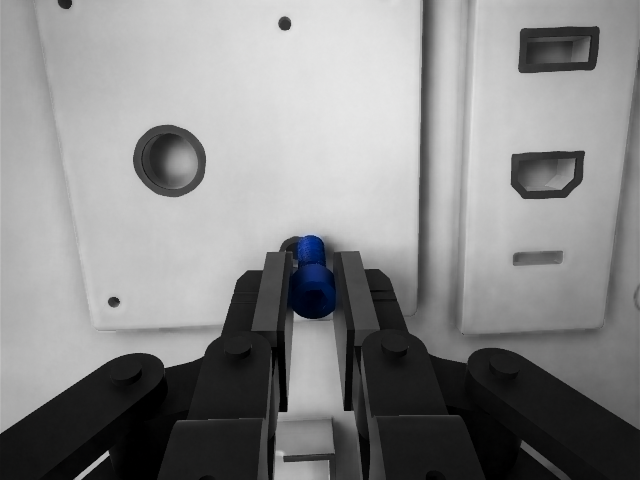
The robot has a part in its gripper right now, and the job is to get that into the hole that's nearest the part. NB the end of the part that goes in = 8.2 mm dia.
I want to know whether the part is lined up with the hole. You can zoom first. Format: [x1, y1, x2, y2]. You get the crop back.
[240, 200, 360, 320]
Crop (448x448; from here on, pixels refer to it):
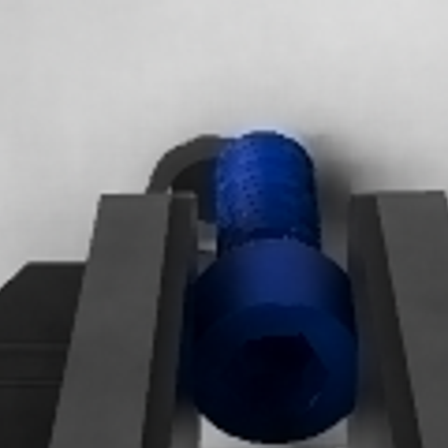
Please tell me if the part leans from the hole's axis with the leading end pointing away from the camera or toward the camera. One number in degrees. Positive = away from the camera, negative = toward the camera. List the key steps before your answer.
If it were straight, the part would be seen about 15° from end-on
It's seen about 31° from end-on
Its rear end leans 31 - 15 = 16° away from the camera, so its leading end points toward the camera
Final answer: -16
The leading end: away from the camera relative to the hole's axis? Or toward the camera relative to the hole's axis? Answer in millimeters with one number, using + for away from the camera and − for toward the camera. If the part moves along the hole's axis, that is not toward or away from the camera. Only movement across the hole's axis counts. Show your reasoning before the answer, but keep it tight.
Leading end at (265, 170), hole at (215, 206)
Gap along the axis ≈ 4.2 mm
Pushed straight in, it lands at (264, 157)
Its miss has a component of 50.1 px toward the camera
Scale that way ≈ 11.09 px/mm
Offset = 50.1 / 11.09 = 4.5 mm
Final answer: -4.5
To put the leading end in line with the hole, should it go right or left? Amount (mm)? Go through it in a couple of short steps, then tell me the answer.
Leading end at (265, 170), hole at (215, 206)
Gap along the axis ≈ 4.2 mm
Pushed straight in, it lands at (264, 157)
Its miss has a component of 48.2 px right
Scale that way ≈ 11.53 px/mm
Offset = 48.2 / 11.53 = 4.2 mm
Final answer: 4.2 mm left
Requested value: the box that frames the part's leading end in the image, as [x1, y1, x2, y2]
[215, 127, 314, 212]
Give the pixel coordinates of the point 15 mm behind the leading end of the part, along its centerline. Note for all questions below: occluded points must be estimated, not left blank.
(270, 271)
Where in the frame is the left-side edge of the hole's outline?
(164, 206)
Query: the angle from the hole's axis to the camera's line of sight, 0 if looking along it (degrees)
17
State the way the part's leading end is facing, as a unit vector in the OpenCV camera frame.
[-0.04, -0.51, 0.86]
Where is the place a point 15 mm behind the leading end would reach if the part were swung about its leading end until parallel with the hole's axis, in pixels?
(267, 223)
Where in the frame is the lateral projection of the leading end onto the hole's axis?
(214, 221)
